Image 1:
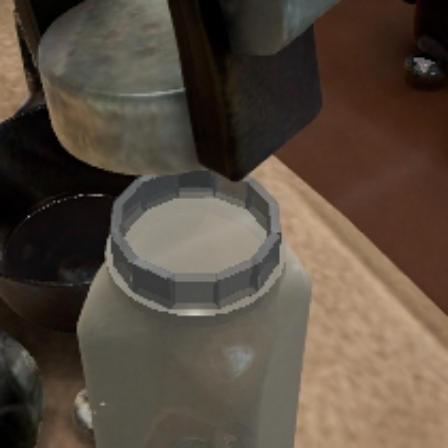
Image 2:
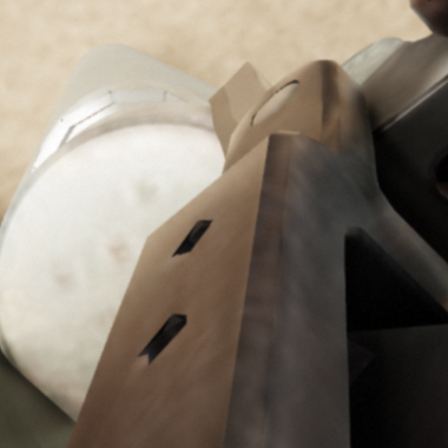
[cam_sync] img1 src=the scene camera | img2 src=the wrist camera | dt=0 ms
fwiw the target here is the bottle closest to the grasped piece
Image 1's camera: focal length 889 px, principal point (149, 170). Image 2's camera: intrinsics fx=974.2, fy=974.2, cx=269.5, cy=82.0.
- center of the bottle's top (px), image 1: (194, 217)
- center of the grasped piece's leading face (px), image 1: (167, 107)
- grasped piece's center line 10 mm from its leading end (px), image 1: (161, 58)
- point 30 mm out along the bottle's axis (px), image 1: (193, 98)
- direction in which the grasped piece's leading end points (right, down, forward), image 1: [0.13, 0.78, 0.61]
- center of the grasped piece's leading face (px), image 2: (170, 254)
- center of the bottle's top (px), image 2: (137, 195)
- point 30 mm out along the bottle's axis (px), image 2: (124, 219)
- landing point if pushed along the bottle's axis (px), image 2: (174, 221)
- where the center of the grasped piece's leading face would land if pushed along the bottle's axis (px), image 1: (172, 238)

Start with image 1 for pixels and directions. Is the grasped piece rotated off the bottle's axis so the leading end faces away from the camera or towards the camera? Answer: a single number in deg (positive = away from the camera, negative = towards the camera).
-2

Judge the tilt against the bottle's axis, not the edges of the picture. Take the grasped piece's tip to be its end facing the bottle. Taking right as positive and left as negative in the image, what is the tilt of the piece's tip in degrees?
5°

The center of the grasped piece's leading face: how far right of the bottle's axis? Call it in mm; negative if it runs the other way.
-4.6

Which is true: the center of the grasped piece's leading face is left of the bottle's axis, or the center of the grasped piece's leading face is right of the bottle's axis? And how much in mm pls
4.6 mm left

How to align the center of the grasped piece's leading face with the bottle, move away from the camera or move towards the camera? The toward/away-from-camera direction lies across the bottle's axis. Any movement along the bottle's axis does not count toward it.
away

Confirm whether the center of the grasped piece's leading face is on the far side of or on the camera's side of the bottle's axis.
camera's side

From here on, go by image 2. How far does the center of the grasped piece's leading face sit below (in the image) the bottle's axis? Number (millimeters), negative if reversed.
4.3
